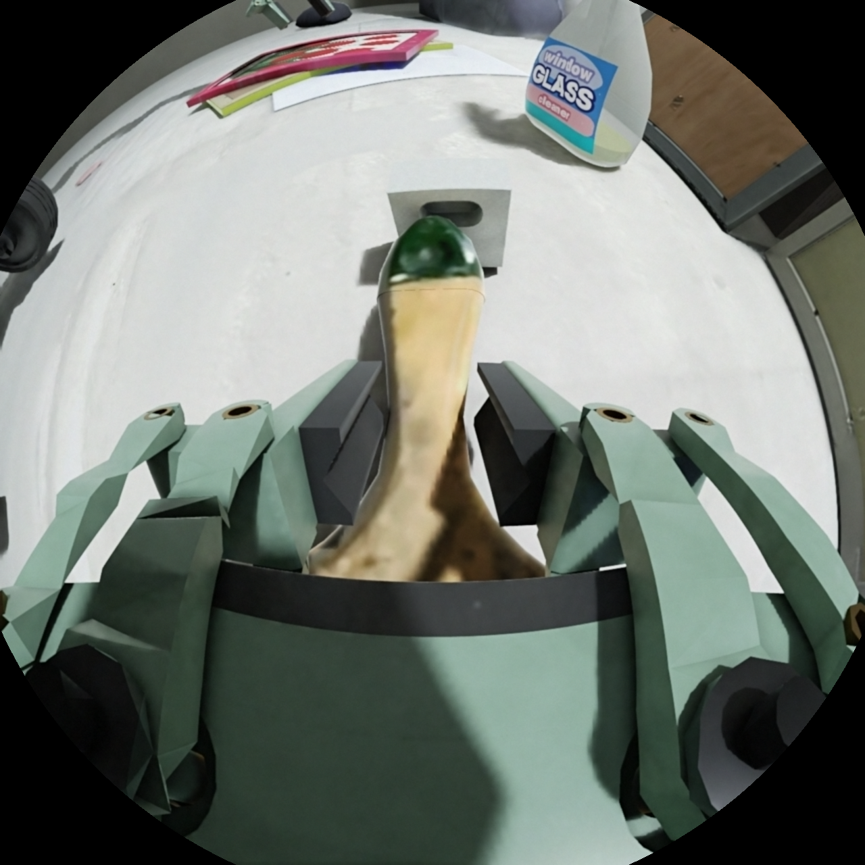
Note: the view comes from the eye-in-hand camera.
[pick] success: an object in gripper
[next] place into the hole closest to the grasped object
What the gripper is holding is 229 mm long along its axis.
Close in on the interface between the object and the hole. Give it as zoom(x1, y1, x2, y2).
zoom(310, 180, 560, 430)
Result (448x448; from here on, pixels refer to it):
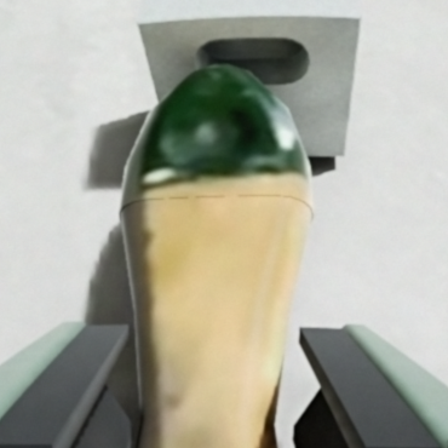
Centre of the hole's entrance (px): (252, 62)
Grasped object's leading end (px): (221, 68)
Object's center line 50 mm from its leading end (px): (213, 255)
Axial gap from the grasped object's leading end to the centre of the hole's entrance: 1 mm
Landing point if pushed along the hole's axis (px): (221, 65)

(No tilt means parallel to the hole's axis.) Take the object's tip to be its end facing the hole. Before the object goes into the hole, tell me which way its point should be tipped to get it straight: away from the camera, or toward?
Away

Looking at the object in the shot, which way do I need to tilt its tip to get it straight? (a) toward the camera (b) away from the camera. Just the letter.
b

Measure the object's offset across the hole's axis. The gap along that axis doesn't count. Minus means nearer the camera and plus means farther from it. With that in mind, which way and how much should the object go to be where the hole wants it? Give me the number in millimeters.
-1 mm

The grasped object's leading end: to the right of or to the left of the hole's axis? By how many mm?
Left, 7 mm

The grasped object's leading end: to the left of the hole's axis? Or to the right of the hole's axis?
Left
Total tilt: 3.2 degrees
